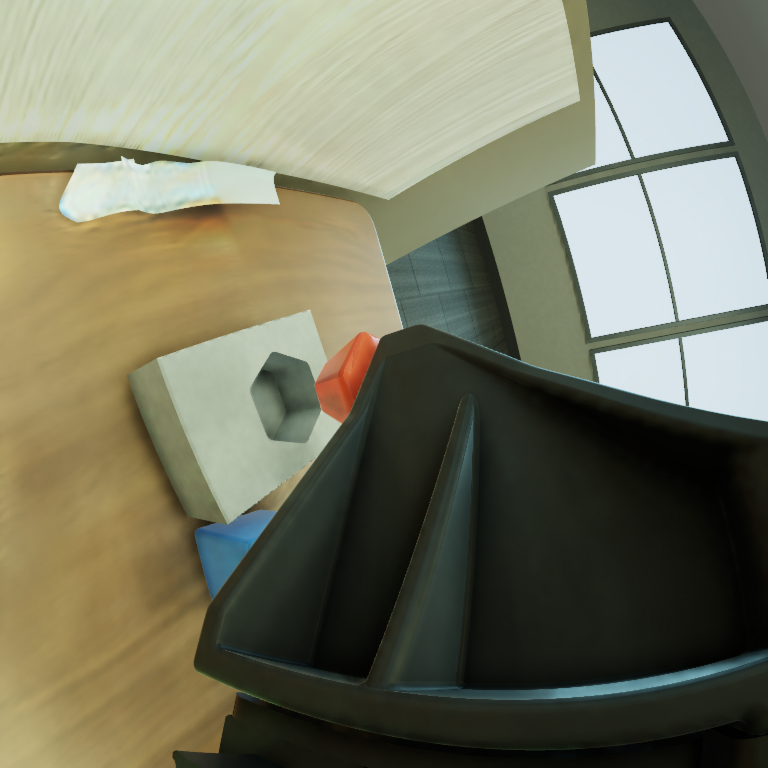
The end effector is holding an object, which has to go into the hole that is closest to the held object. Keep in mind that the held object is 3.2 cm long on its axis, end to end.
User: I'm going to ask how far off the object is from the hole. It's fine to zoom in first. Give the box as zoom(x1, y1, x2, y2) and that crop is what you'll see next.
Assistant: zoom(190, 270, 410, 490)
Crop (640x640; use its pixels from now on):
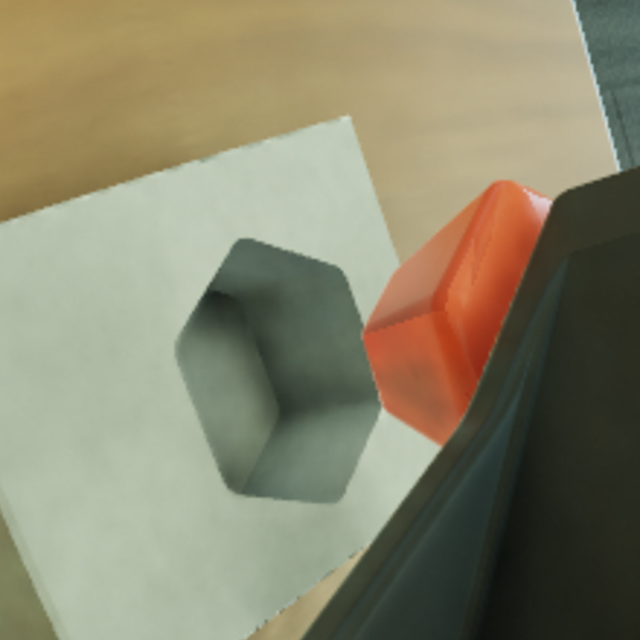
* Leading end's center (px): [413, 347]
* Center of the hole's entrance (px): [288, 373]
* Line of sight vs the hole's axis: 43 degrees
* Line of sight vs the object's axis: 50 degrees
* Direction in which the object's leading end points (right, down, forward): [-0.84, 0.07, 0.53]
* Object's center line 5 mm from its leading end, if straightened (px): [453, 339]
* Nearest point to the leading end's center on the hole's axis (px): [429, 345]
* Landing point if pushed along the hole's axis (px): [272, 376]
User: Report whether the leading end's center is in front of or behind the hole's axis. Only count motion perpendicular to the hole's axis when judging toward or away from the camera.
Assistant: In front
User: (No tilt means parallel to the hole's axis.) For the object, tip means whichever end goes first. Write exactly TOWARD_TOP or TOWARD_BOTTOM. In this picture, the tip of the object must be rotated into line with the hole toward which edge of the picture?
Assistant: TOWARD_BOTTOM
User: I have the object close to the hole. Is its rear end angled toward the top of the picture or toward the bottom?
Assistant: Bottom
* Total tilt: 5 degrees
